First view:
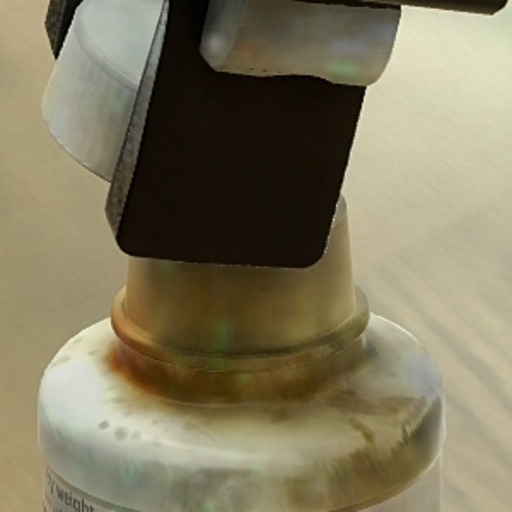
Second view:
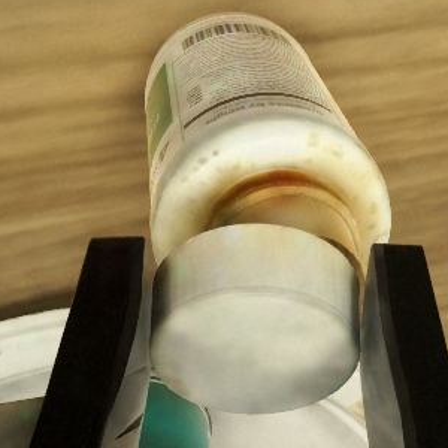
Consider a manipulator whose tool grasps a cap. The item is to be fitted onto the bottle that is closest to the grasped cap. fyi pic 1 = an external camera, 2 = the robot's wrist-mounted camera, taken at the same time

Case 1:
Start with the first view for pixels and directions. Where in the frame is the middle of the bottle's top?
(238, 205)
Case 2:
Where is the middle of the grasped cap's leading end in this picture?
(172, 149)
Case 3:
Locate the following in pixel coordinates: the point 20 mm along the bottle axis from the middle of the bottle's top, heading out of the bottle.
(233, 24)
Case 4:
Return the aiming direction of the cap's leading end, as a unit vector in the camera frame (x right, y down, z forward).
[-0.34, 0.83, 0.43]
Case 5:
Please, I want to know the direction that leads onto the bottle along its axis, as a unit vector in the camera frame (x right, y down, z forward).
[-0.02, 0.90, 0.43]
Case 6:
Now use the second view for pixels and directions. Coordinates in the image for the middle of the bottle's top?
(295, 297)
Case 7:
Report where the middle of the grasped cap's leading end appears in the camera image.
(255, 291)
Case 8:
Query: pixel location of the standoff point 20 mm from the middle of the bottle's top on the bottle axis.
(321, 379)
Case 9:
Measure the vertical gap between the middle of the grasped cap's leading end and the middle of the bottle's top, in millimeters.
10.1 mm
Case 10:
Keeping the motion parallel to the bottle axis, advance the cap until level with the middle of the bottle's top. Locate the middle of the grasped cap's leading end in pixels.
(246, 254)
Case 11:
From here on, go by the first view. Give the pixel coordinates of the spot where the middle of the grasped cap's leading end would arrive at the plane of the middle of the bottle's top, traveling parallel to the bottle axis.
(174, 241)
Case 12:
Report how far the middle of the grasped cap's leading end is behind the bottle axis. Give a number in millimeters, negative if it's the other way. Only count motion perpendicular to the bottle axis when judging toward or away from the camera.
-8.8
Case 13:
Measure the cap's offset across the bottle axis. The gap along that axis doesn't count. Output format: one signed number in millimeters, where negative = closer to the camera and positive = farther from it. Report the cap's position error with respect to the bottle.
-8.8
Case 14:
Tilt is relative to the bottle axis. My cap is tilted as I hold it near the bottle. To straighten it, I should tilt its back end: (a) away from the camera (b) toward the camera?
a
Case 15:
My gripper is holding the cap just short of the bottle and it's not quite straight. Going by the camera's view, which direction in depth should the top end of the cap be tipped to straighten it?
Away from the camera
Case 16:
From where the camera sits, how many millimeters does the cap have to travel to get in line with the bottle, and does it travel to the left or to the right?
6.5 mm, to the right
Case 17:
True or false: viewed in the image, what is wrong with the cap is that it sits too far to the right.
False
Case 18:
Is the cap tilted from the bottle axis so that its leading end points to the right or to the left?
left
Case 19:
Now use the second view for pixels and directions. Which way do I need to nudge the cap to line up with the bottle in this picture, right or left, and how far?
Right, 5.2 mm
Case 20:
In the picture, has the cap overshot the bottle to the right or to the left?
It has overshot to the left.
